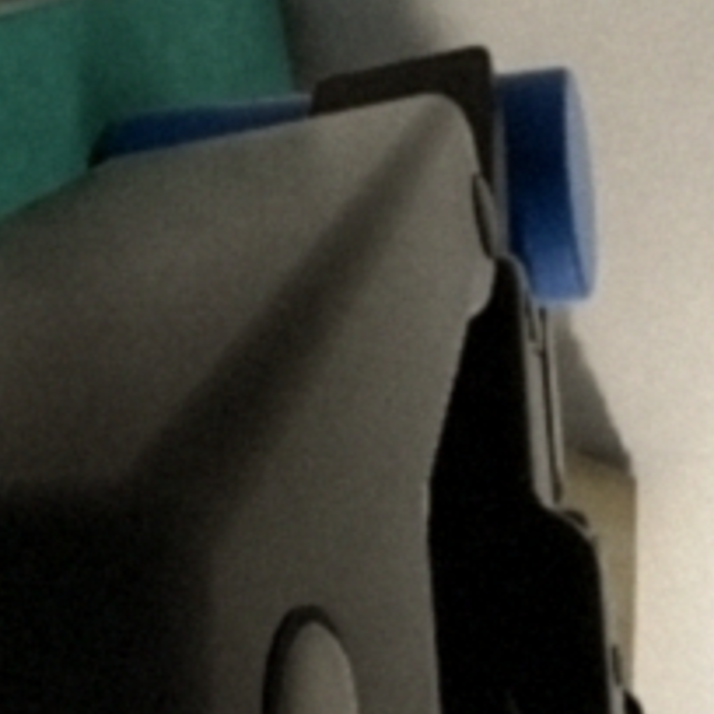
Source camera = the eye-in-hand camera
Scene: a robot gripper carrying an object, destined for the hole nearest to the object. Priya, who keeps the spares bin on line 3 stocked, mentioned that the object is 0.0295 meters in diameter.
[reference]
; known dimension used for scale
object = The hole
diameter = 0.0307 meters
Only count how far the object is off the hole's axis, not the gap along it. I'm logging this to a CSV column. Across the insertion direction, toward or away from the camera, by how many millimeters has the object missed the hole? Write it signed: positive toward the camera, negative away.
2.2

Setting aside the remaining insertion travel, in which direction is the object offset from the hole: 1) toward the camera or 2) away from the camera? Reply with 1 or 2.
1

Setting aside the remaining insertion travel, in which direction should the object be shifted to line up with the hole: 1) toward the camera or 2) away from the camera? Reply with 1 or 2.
2
